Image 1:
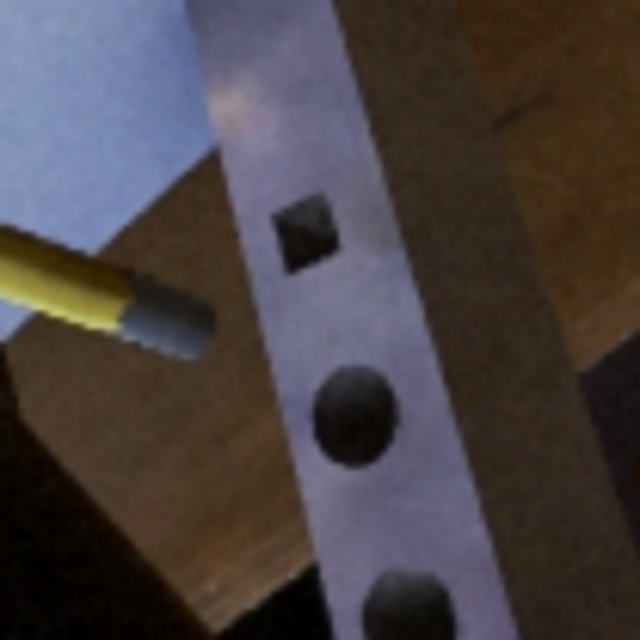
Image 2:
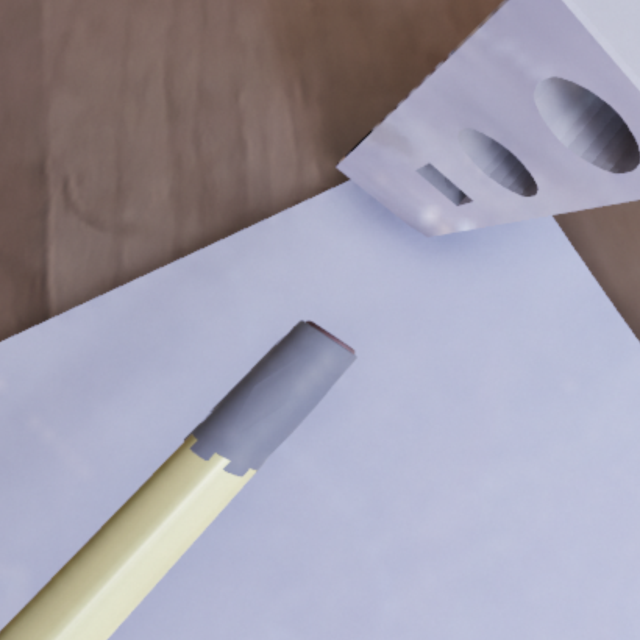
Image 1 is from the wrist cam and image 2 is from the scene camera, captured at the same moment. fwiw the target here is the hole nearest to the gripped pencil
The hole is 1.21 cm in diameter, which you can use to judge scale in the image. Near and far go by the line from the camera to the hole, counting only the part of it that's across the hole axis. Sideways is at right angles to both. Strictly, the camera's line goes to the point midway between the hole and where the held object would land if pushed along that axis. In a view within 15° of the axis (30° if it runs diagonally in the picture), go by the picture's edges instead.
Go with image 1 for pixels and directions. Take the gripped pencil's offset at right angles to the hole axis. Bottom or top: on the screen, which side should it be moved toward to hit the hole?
bottom

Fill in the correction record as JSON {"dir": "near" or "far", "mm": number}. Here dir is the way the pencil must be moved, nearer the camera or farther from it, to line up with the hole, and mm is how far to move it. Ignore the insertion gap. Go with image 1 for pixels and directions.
{"dir": "near", "mm": 2.2}
